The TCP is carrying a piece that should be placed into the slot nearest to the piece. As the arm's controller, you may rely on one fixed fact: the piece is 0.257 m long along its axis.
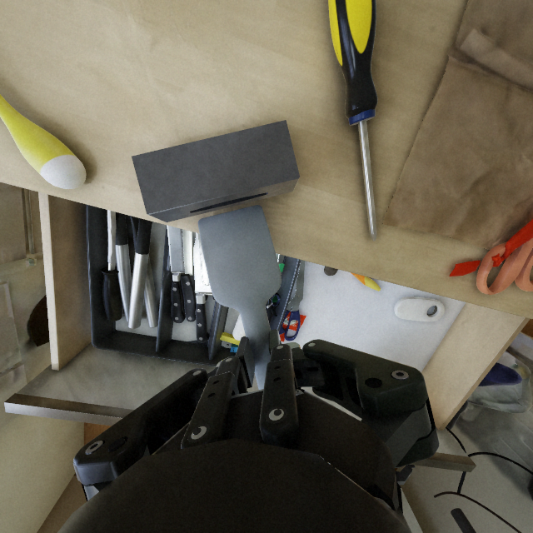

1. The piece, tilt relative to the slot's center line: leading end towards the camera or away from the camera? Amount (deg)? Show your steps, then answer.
If it were straight, the piece would be seen about 75° from end-on
It's seen about 69° from end-on
Its rear end leans 75 - 69 = 6° towards the camera, so its leading end points away from the camera
Final answer: 6° away
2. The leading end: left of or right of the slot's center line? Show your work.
Leading end at [228, 211], slot at [229, 202]
Gap along the axis ≈ 2.7 mm
Pushed straight in, it lands at [228, 208]
Its miss has a component of 2.4 px left
Scale that way ≈ 1.28 px/mm
Offset = 2.4 / 1.28 = 1.9 mm
Final answer: left
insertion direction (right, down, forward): [-0.24, -0.97, -0.03]
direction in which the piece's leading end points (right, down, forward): [-0.25, -0.97, 0.07]
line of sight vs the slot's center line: 73°
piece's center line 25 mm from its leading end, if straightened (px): [236, 241]
